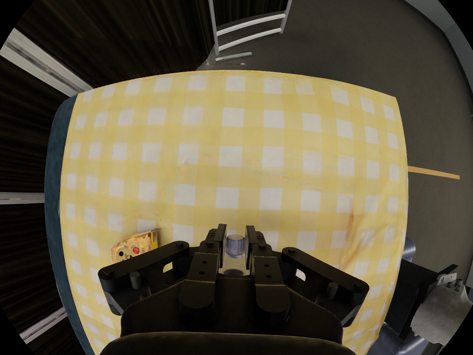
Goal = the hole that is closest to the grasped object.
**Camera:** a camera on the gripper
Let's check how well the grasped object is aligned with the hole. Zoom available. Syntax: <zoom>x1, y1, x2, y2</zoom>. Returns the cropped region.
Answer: <zoom>190, 210, 290, 310</zoom>
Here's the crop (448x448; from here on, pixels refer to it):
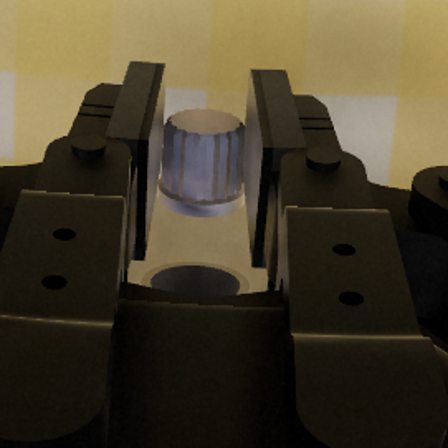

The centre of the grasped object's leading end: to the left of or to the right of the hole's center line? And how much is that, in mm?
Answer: 0.3 mm right

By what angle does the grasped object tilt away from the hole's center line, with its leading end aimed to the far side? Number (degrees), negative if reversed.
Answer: 6

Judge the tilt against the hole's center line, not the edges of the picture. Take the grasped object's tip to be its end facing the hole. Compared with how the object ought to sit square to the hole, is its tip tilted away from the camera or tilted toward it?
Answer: Away from the camera

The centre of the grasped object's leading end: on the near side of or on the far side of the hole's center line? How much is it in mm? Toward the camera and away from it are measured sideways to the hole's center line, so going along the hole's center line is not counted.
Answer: 0.4 mm to the near side

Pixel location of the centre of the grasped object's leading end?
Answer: (200, 197)

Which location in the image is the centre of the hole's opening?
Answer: (195, 283)

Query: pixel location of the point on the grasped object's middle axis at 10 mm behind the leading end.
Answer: (203, 151)

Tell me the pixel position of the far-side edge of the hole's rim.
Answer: (196, 265)

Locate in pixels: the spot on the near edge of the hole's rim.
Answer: (194, 303)

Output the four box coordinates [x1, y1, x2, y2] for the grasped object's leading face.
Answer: [157, 178, 244, 217]

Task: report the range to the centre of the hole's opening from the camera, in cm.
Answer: 17.3 cm

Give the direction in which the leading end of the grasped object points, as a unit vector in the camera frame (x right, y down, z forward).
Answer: [-0.05, 1.00, 0.05]

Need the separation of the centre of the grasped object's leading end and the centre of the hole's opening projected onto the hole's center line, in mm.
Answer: 19.4

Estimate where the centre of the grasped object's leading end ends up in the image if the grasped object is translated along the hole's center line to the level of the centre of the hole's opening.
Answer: (196, 284)
